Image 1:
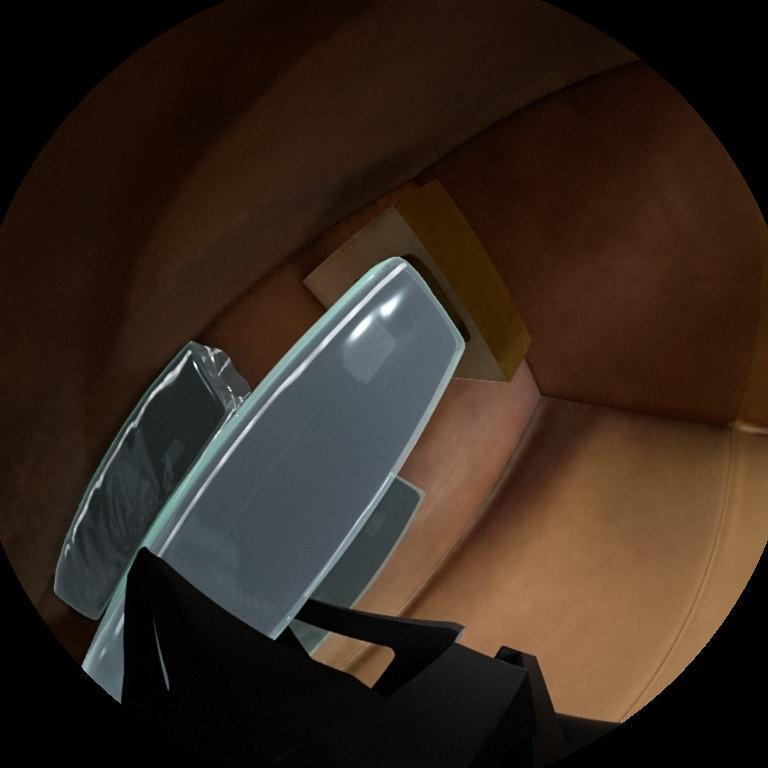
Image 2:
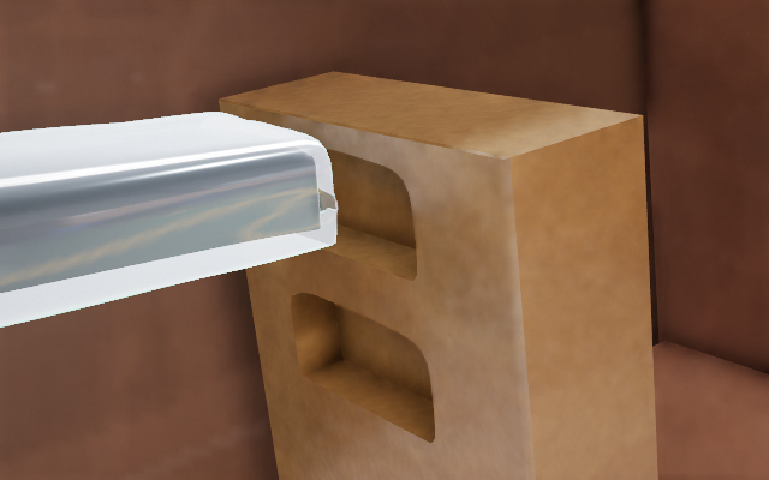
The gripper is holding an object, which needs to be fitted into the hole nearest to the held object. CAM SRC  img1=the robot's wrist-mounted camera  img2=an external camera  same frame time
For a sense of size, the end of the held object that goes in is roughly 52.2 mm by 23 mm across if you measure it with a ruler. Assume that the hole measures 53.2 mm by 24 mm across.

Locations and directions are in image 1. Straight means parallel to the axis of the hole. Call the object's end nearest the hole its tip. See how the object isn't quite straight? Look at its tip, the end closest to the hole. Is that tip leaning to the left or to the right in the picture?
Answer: Left

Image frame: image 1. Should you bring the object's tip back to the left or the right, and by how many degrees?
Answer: The right, 2.8°

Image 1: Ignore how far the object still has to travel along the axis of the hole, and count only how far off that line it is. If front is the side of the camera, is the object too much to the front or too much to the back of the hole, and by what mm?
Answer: Too much to the front, 11.0 mm.

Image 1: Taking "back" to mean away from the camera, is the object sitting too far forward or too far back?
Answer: too far forward

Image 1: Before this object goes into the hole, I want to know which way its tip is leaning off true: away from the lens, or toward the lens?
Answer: Away from the lens

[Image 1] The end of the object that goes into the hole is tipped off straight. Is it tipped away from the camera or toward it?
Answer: away
